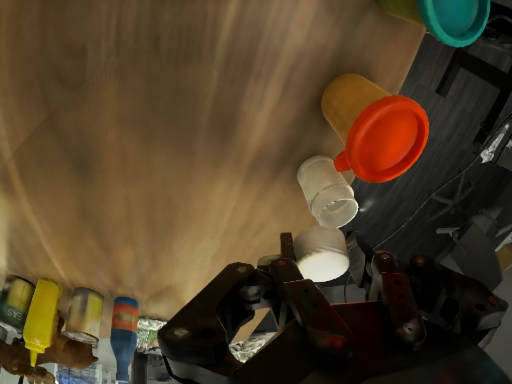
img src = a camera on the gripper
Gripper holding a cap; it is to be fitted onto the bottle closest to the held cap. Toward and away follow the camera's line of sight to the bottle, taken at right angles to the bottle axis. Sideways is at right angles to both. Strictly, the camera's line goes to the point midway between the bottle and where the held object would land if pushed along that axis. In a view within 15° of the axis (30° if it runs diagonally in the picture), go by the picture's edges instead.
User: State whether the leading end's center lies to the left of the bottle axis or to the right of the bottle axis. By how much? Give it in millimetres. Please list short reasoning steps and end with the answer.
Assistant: Leading end at (318, 242), bottle at (338, 214)
Gap along the axis ≈ 15.5 mm
Pushed straight on, it lands at (311, 224)
Its miss has a component of 28.4 px to the left
Scale that way ≈ 1.5 px/mm
Offset = 28.4 / 1.5 = 18.9 mm
=> Left, 18.9 mm
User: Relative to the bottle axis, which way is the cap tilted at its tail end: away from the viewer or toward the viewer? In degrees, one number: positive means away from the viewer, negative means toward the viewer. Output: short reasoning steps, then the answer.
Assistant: Leading end at (318, 242)
20 mm back along its center line: (323, 269)
If it were straight, that would be at (329, 269)
The difference has a component of 1.7 px toward the viewer
At about 0.75 px/mm, that's 1.7 / 0.75 = 2.3 mm
Its tail end leans asin(2.3 / 20) = 7° that way, so its leading end points away from the viewer
=> -7
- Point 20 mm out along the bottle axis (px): (349, 238)
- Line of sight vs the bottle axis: 54 deg
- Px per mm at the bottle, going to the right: 1.5
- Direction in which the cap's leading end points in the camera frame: [0.03, -0.65, 0.76]
